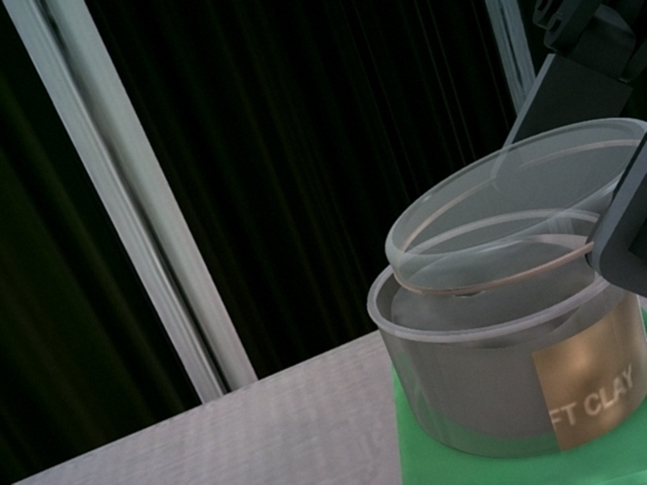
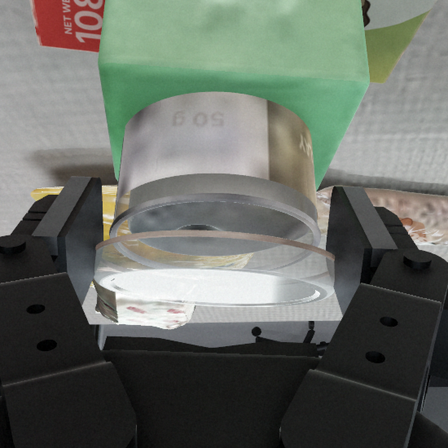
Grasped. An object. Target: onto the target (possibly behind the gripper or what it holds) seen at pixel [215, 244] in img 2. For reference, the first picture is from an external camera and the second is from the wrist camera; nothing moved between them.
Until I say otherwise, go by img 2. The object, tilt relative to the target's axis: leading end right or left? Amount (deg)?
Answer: right, 2°
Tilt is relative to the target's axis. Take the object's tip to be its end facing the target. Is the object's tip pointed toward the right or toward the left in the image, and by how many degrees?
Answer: Toward the right, 2°
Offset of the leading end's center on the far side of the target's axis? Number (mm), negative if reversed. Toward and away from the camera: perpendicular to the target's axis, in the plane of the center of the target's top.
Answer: -10.3
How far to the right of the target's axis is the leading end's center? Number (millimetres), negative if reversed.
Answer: +0.3
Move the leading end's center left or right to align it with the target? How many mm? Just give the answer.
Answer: left, 0.3 mm
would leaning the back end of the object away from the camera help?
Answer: no
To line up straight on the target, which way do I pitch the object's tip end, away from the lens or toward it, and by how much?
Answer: Away from the lens, 8°
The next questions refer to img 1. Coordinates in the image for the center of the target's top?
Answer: (488, 263)
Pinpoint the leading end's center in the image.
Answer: (523, 214)
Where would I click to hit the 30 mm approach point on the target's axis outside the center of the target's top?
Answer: (451, 140)
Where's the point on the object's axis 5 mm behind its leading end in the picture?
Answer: (514, 195)
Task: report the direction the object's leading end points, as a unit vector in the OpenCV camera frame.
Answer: [0.47, 0.84, 0.26]
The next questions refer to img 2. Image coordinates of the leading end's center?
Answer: (216, 260)
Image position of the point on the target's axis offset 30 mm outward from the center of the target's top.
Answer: (213, 352)
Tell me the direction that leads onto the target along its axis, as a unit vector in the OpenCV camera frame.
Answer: [0.01, -0.90, 0.44]
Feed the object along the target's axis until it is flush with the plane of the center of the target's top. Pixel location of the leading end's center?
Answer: (216, 230)
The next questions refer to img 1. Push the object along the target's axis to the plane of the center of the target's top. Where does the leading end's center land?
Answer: (532, 248)
